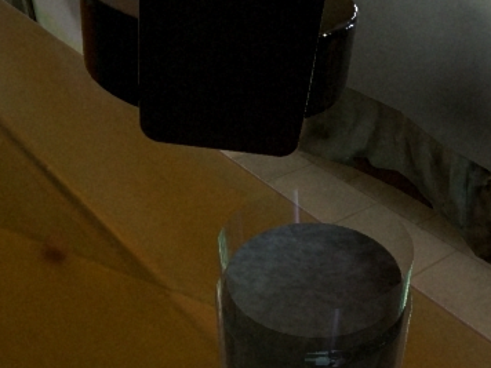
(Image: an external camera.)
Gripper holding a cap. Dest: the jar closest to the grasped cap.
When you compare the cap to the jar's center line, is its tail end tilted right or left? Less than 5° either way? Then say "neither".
Right
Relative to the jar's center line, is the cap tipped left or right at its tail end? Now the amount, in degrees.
Right, 7°
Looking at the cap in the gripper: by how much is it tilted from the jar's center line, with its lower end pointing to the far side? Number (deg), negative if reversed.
1
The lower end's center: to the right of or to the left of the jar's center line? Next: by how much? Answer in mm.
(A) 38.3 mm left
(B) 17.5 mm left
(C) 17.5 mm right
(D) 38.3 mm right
B
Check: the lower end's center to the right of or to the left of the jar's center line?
Left
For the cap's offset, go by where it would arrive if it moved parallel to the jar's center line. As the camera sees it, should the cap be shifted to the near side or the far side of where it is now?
the near side
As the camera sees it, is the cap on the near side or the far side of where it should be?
the far side
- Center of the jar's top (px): [314, 273]
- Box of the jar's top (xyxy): [226, 222, 401, 336]
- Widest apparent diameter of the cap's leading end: 263 px
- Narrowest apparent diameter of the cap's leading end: 106 px
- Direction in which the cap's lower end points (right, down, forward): [-0.15, 0.77, 0.62]
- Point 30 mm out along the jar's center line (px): [319, 145]
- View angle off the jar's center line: 50°
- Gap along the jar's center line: 41.9 mm
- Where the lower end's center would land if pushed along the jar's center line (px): [231, 253]
